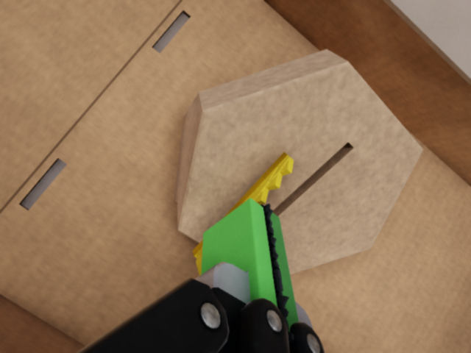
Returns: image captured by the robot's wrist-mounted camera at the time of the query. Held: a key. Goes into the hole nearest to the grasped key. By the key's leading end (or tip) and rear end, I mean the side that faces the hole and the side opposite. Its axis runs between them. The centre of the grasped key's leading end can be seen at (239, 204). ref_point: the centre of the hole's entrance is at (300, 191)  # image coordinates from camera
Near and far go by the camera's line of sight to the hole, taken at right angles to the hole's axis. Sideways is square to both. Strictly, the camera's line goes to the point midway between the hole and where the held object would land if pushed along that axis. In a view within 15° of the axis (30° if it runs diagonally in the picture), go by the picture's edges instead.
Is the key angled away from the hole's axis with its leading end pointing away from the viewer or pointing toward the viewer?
away
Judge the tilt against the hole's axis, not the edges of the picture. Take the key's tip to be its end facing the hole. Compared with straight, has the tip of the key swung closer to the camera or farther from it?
farther
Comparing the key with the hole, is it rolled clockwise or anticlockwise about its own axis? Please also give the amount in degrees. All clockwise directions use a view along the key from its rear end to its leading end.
clockwise, 1°
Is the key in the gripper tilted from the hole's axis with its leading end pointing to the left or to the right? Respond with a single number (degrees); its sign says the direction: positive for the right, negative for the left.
-8
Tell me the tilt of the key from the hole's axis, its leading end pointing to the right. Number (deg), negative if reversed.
-8
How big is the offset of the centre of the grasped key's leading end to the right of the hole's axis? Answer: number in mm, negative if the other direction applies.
-22.8
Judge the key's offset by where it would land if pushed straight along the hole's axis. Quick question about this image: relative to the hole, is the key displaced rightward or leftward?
It's displaced leftward.
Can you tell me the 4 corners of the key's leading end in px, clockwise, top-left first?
(283, 151), (289, 156), (197, 254), (191, 250)
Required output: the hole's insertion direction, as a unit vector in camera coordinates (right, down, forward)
[-0.15, -0.50, 0.85]
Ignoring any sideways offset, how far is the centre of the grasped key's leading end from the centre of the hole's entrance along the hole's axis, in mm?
4.7 mm
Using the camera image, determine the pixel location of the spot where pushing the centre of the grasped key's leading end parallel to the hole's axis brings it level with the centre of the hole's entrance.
(237, 197)
